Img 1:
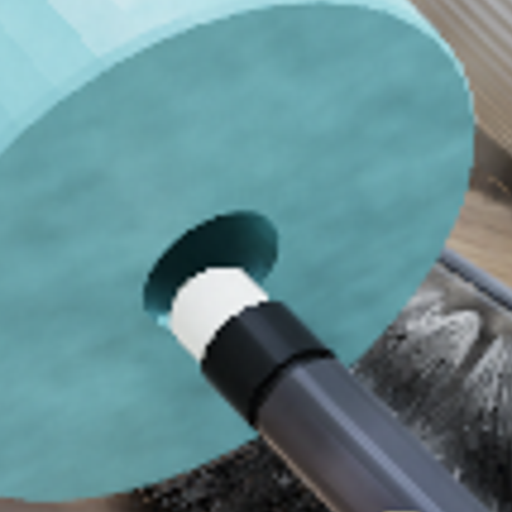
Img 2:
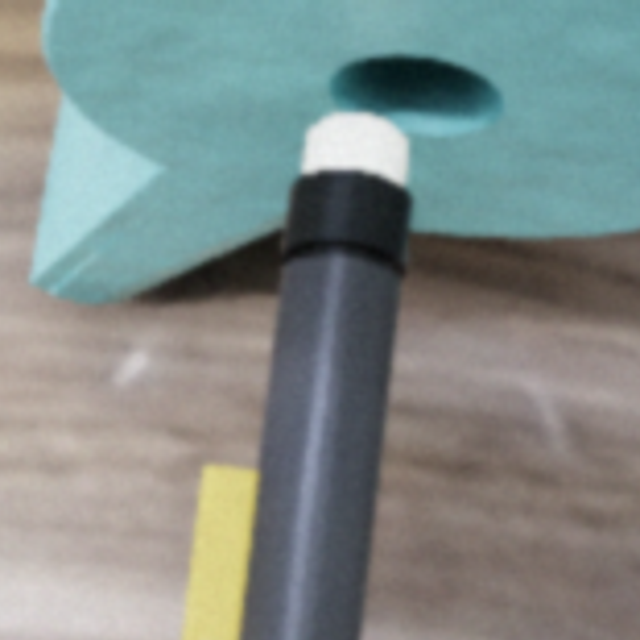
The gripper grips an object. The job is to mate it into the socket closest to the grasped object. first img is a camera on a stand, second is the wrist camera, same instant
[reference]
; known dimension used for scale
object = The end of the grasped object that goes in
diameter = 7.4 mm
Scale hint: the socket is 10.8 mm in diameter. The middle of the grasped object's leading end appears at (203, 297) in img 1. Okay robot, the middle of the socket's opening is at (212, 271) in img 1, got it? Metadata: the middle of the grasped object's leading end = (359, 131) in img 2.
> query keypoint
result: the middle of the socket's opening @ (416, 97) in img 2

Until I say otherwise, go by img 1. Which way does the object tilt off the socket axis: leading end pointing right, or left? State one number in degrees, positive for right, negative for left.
-3

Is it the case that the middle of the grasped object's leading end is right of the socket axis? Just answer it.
No
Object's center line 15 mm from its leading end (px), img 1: (340, 439)
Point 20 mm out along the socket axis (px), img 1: (382, 468)
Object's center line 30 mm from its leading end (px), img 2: (305, 576)
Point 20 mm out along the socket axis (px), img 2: (381, 379)
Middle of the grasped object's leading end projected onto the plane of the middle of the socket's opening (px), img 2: (364, 92)
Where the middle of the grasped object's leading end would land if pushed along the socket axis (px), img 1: (178, 268)

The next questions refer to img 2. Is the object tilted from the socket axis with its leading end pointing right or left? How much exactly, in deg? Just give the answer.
0°

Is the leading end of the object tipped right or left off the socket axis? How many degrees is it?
0°
